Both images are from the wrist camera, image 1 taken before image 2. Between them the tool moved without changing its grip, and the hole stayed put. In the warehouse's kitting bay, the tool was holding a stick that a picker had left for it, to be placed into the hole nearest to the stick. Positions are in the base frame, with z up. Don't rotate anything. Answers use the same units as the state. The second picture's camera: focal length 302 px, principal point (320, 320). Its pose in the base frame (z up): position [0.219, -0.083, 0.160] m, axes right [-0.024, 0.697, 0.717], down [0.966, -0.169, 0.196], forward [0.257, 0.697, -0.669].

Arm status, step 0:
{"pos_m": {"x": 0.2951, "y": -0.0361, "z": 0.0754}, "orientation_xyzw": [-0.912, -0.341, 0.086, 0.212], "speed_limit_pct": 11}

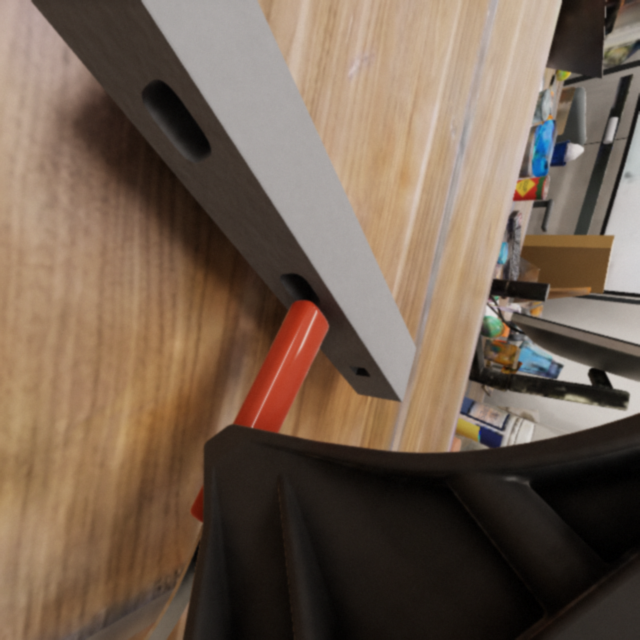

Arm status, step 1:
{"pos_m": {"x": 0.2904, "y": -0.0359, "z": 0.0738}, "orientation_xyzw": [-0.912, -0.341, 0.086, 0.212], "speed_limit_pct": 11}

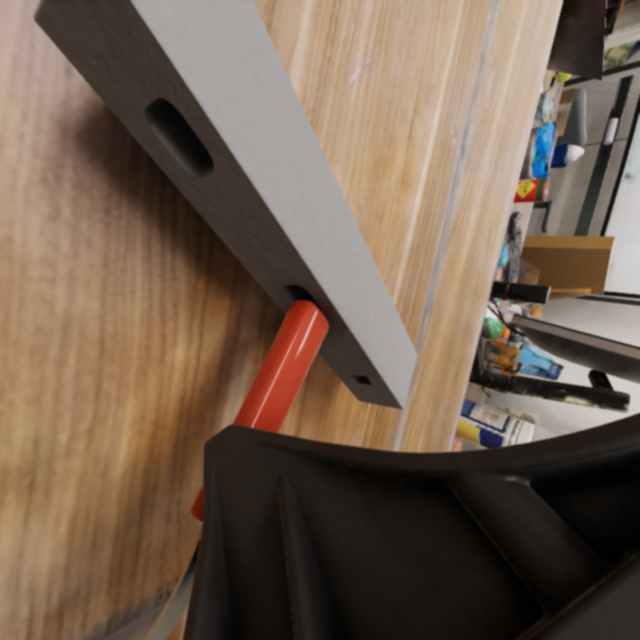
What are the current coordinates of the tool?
{"x": 0.2904, "y": -0.0359, "z": 0.0738}

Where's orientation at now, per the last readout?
[-0.912, -0.341, 0.086, 0.212]

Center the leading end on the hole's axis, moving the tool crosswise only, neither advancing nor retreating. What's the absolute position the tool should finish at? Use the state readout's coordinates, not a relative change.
{"x": 0.2864, "y": -0.0403, "z": 0.0708}
